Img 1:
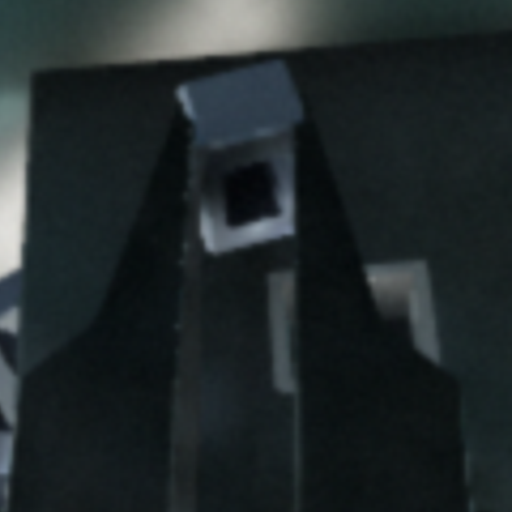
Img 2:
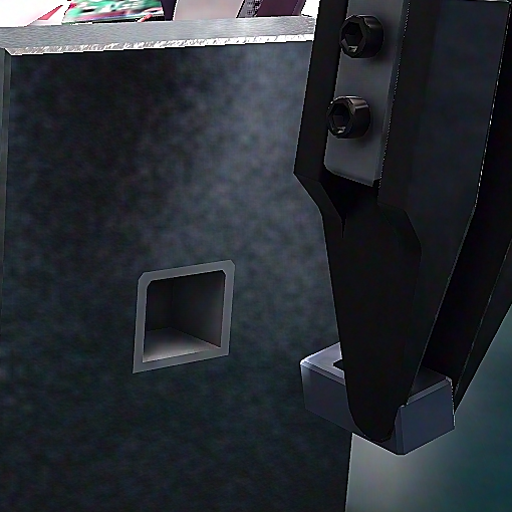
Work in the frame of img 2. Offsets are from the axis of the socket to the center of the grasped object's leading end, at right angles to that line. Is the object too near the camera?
No
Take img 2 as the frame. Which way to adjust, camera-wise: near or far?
Near.
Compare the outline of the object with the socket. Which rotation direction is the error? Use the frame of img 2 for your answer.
Counterclockwise
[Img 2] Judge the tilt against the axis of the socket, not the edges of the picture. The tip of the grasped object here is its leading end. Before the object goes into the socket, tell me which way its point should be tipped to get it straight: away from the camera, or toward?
Toward
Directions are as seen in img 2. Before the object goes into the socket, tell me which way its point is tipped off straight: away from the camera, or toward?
Away
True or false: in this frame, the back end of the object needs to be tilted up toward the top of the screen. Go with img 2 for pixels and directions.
True
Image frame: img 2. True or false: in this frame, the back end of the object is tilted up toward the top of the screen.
False
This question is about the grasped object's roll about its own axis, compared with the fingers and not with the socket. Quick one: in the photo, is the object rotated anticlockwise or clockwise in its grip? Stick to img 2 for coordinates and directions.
It's rotated anticlockwise in its grip.
